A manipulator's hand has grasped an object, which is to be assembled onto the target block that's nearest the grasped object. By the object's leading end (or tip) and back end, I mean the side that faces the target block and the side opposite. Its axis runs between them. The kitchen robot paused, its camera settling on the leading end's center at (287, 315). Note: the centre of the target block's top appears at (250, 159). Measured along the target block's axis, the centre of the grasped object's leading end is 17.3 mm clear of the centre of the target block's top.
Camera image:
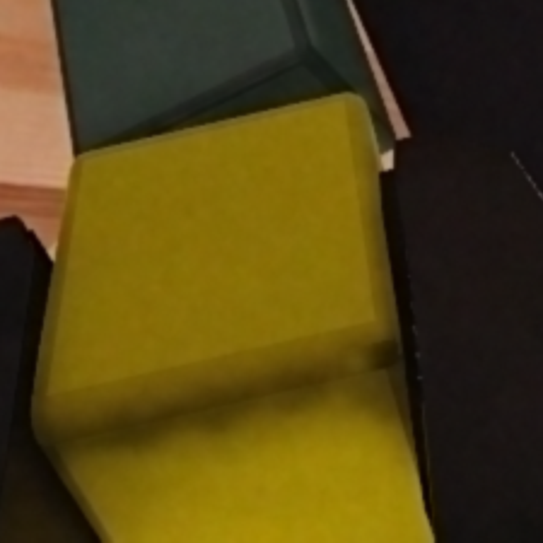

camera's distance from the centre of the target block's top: 12.8 cm
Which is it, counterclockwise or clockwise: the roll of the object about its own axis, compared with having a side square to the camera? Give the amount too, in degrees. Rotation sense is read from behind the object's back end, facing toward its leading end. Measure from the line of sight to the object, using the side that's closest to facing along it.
11° counterclockwise
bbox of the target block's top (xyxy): [68, 51, 403, 246]
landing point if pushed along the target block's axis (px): (251, 175)
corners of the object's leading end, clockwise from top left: (67, 147), (361, 80), (455, 441), (232, 493)
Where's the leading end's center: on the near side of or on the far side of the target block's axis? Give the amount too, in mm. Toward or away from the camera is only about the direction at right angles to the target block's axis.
4.1 mm to the far side
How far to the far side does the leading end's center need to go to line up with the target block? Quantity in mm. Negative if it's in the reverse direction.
-4.1
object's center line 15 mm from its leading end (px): (296, 442)
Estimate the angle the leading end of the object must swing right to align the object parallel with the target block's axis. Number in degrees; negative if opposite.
-9
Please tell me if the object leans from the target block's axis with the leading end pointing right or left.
right
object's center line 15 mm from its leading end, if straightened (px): (325, 457)
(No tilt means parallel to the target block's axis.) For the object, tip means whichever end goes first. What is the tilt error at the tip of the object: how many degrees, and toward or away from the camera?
19° away from the camera
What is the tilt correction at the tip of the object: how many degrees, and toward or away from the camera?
19° toward the camera
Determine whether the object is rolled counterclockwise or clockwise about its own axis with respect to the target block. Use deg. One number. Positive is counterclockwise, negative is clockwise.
-14
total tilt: 21°
